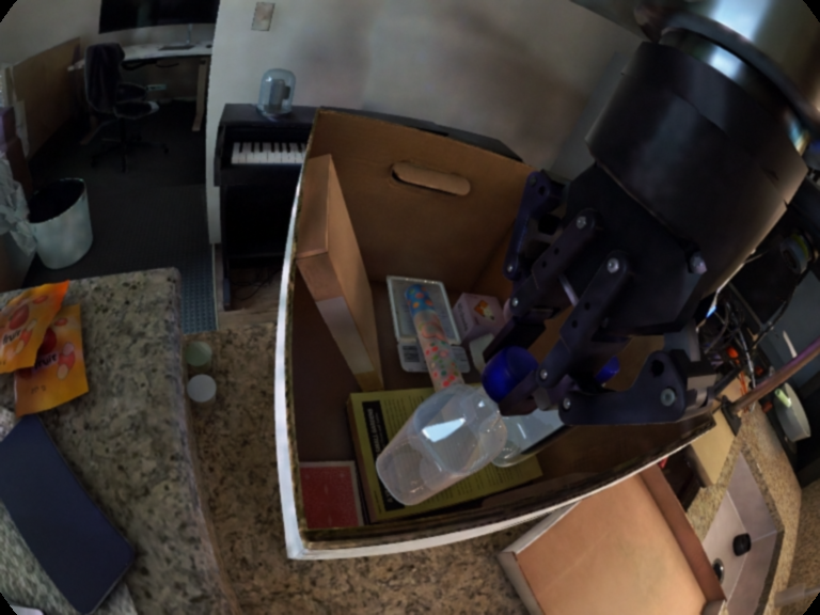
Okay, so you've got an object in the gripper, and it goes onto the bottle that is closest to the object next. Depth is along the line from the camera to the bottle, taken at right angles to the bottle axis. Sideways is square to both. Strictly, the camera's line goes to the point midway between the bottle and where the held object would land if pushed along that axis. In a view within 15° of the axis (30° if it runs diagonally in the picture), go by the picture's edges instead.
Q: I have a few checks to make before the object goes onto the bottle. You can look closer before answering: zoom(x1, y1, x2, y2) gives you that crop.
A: zoom(430, 330, 540, 440)
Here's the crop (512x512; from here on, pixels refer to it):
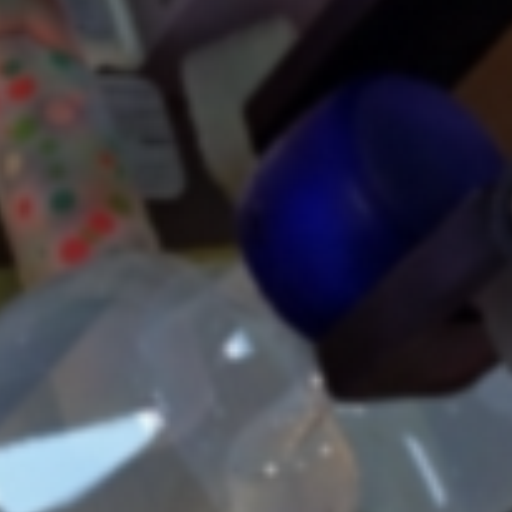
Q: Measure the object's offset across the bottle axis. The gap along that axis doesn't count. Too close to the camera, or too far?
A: Too close.
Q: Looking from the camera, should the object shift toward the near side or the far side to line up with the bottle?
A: Far side
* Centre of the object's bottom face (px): (325, 259)
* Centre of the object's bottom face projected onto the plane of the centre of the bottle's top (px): (279, 304)
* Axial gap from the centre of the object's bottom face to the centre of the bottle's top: 12.0 mm
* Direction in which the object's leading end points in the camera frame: [-0.44, 0.63, 0.64]
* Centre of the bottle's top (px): (316, 302)
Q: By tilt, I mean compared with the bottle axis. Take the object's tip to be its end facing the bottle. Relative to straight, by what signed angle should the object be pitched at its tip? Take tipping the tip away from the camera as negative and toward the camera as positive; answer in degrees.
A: -7°
